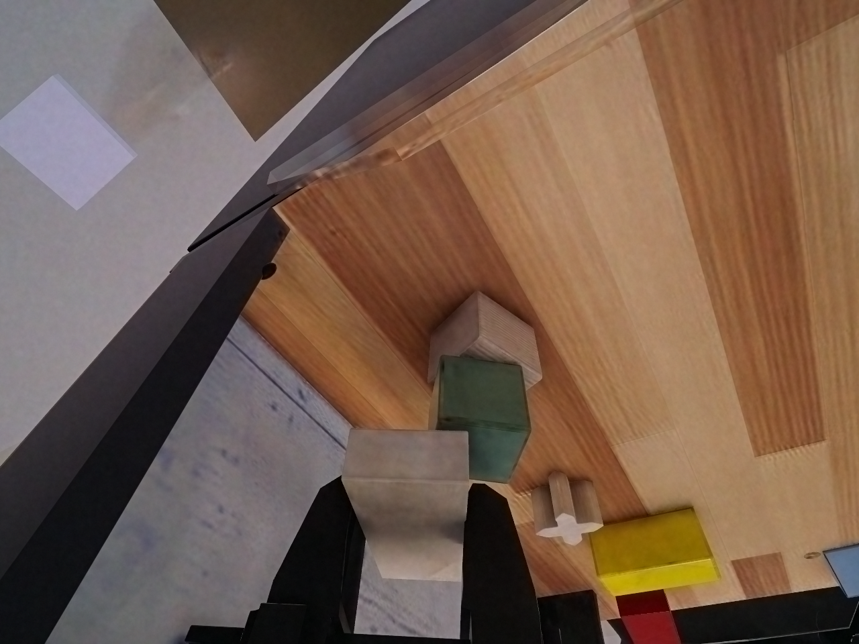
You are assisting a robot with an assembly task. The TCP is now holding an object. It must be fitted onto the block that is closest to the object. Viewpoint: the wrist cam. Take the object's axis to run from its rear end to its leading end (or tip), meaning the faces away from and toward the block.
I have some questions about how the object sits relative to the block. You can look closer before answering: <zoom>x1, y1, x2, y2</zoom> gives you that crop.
<zoom>280, 314, 610, 644</zoom>
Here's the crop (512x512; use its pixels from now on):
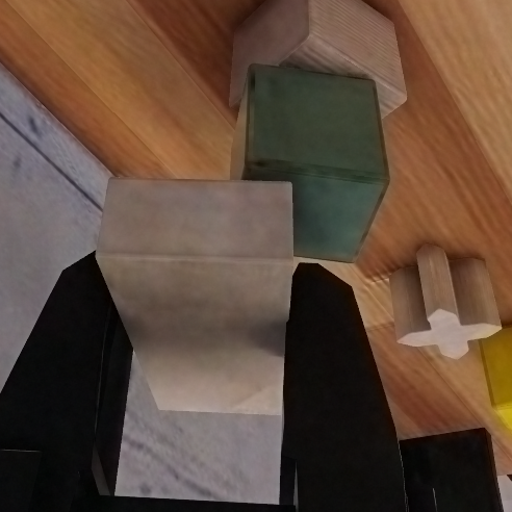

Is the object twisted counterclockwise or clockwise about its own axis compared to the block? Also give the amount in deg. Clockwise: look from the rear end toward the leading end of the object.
9 degrees counterclockwise

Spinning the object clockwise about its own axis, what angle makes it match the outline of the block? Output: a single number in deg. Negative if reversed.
9

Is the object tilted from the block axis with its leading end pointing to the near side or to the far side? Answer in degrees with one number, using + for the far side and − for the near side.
-10

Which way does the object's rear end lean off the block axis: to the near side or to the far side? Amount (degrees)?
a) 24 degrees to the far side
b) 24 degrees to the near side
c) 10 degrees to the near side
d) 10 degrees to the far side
d

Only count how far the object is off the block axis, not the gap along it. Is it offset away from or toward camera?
Away
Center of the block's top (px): (304, 218)
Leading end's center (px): (213, 284)
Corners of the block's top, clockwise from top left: (243, 161), (394, 180), (356, 267), (223, 251)
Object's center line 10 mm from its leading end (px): (210, 334)
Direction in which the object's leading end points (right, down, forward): [0.05, -0.75, 0.66]
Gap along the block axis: 9 mm
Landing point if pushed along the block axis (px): (216, 248)
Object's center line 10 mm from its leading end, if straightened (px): (210, 331)
